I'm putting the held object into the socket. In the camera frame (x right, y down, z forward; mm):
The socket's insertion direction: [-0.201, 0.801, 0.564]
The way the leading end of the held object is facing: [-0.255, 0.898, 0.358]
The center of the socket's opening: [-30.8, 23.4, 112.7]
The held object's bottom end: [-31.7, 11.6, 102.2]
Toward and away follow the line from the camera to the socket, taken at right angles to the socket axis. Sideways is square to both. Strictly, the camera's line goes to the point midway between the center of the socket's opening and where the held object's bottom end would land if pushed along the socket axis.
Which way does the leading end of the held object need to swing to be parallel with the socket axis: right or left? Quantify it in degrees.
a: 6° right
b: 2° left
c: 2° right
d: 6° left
a

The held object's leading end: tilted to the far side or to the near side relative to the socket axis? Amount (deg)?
Near side, 12°

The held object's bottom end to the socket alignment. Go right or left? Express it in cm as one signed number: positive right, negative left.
0.4

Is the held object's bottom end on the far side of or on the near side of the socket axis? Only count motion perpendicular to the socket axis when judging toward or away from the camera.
Near side
